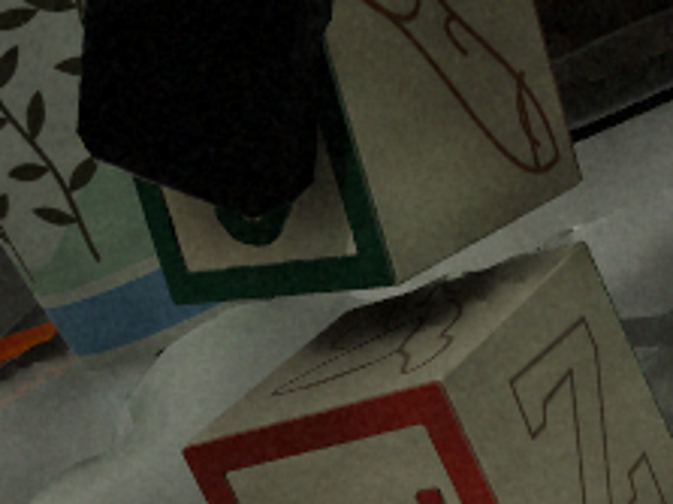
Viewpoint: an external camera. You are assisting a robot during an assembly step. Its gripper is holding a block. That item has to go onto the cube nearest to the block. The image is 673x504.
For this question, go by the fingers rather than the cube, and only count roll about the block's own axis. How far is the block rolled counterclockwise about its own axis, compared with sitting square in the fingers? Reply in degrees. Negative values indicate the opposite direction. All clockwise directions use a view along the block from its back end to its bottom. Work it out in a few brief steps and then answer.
Across its bottom, its midline runs from (277, 255) to (497, 232)
Square in the fingers, that would run from (262, 263) to (511, 223)
So it's rolled about 10° clockwise
Final answer: -10
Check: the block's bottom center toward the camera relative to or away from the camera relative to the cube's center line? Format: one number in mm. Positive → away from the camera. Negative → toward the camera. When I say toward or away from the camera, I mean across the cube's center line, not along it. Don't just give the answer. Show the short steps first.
Bottom at (381, 244), cube at (387, 339)
Gap along the axis ≈ 5.9 mm
Pushed straight on, it lands at (406, 297)
Its miss has a component of 29.5 px away from the camera
Scale that way ≈ 2.22 px/mm
Offset = 29.5 / 2.22 = 13.3 mm
Final answer: 13.3
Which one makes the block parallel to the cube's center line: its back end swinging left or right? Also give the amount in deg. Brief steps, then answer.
Bottom at (381, 244)
20 mm back along its center line: (324, 49)
If it were straight, that would be at (294, 59)
The difference has a component of 31.1 px right
At about 10.39 px/mm, that's 31.1 / 10.39 = 3.0 mm
Its back end leans asin(3.0 / 20) = 9° that way, so its bottom points left
Final answer: left, 9 deg
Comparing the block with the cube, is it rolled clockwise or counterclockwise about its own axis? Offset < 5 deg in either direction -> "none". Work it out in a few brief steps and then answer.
Across its bottom, its midline runs from (277, 255) to (497, 232)
Matched to the cube, that would run from (264, 262) to (509, 224)
So it's rolled about 8° clockwise
Final answer: clockwise
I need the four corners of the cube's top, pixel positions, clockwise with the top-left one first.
(174, 449), (347, 307), (587, 235), (438, 379)
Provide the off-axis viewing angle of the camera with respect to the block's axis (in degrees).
79 deg
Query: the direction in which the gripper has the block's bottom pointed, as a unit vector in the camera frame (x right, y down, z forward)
[0.26, 0.94, 0.20]
